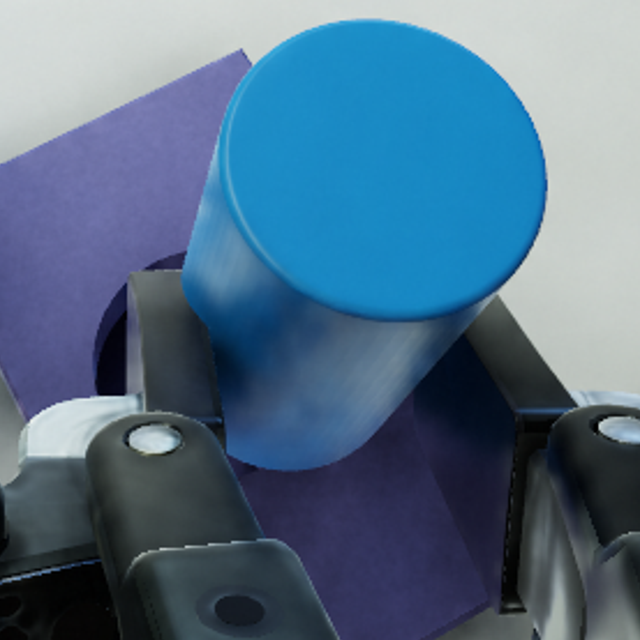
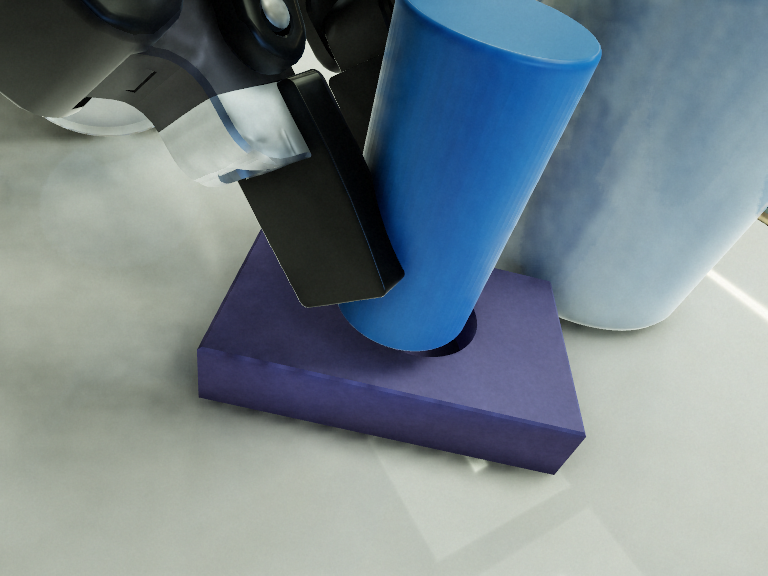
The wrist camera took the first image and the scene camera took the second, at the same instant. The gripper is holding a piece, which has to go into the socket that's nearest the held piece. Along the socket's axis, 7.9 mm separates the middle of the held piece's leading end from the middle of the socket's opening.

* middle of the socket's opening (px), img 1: (210, 360)
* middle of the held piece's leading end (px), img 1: (281, 353)
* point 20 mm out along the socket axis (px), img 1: (217, 319)
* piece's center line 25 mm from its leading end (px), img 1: (316, 288)
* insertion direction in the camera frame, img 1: [0.00, 0.39, 0.92]
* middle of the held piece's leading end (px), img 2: (401, 298)
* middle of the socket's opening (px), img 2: (416, 308)
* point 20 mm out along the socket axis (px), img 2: (439, 241)
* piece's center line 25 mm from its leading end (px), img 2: (433, 208)
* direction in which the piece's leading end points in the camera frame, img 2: [-0.21, 0.69, 0.70]
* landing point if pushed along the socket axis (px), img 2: (393, 323)
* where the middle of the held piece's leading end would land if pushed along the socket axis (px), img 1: (276, 368)

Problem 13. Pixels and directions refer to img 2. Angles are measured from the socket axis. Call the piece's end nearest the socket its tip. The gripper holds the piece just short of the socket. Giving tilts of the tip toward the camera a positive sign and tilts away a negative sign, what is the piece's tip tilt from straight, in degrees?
-4°

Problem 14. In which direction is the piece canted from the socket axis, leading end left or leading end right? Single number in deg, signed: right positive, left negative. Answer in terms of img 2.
-1

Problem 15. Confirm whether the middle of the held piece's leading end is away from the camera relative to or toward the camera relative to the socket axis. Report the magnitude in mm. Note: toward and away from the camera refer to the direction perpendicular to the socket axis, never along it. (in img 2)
7.7 mm toward

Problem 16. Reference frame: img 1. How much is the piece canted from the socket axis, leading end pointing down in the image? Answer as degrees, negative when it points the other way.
3

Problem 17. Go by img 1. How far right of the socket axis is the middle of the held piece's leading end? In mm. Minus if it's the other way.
8.6

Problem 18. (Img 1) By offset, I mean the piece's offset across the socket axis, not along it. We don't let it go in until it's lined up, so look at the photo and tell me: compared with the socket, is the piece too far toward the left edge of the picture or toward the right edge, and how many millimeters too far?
Toward the right edge, 8.6 mm
